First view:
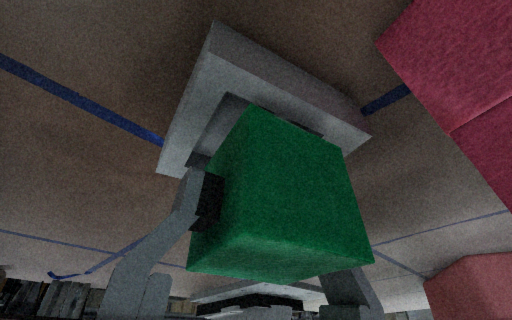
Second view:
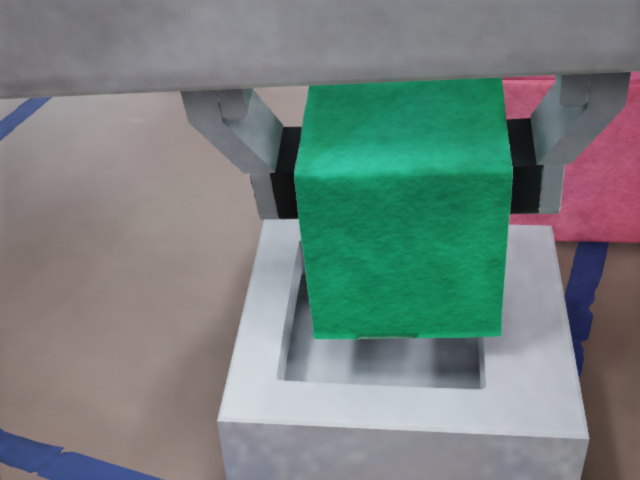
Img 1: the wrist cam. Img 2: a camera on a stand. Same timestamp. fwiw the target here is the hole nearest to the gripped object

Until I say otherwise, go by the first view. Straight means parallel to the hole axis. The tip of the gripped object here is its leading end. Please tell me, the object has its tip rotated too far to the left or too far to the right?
Too far to the right.

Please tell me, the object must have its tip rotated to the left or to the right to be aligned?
To the left.

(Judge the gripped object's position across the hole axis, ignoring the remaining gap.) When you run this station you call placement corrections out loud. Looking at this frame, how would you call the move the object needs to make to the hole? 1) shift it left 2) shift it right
1

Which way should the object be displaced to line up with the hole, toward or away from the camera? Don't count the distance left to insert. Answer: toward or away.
away
